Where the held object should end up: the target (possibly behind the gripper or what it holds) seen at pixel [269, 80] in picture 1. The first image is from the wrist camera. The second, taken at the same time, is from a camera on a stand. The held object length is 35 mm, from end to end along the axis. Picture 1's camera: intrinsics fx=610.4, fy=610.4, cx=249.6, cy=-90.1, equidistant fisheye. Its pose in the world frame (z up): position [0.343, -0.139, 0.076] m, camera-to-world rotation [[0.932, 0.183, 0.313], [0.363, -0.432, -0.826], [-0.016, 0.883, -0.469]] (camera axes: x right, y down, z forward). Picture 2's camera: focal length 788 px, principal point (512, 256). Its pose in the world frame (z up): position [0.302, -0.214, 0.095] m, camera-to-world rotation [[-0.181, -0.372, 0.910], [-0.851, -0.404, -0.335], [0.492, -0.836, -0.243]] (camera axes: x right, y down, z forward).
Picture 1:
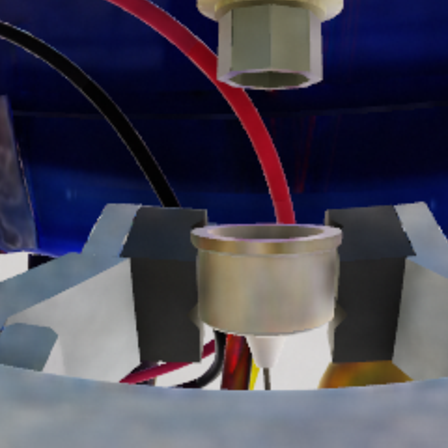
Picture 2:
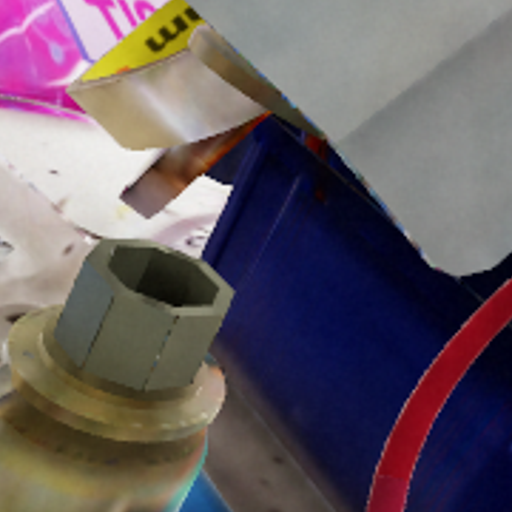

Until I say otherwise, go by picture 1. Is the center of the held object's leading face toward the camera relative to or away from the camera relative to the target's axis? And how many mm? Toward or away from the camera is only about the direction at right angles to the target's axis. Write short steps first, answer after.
Picture 1: leading end at (266, 231), target at (269, 80)
Picture 2: leading end at (292, 101), target at (164, 275)
Let g be the gap along the axis, d the offset away from picture 1's camera, and s the offset to the right in picture 1
s ≈ -0.2 mm
In picture 1 it looks 20.5 mm out along the axis: 0.98 g + 0.21 d = 20.5
In picture 2 it looks 3.7 mm across the axis (right is positive): 0.93 d - 0.36 s = 3.7
Solving: g = 20.1 mm, d = 3.9 mm
=> away, 3.9 mm
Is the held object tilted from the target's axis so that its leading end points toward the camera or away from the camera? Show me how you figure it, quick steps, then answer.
Leading end at (266, 231)
20 mm back along its center line: (265, 370)
If it were straight, that would be at (264, 374)
The difference has a component of 3.3 px away from the camera
At about 1.85 px/mm, that's 3.3 / 1.85 = 1.8 mm
Its tail end leans asin(1.8 / 20) = 5° that way, so its leading end points toward the camera
=> toward
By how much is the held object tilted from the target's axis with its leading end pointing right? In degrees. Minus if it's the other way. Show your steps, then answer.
Leading end at (266, 231)
20 mm back along its center line: (265, 370)
If it were straight, that would be at (264, 374)
The difference has a component of 1.6 px right
At about 7.71 px/mm, that's 1.6 / 7.71 = 0.2 mm
Its tail end leans asin(0.2 / 20) = 1° that way, so its leading end points left
=> -1
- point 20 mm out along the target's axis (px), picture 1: (268, 231)
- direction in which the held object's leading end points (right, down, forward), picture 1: [0.00, -0.92, 0.39]
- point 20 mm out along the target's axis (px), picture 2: (252, 86)
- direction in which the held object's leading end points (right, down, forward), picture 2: [-0.55, 0.82, 0.18]
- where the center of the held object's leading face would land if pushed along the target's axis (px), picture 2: (204, 285)
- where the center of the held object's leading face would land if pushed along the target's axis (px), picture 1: (268, 85)
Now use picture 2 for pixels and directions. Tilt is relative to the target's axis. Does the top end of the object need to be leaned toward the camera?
Yes
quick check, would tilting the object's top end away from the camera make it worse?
yes
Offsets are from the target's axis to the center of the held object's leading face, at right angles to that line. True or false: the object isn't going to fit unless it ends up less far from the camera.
True
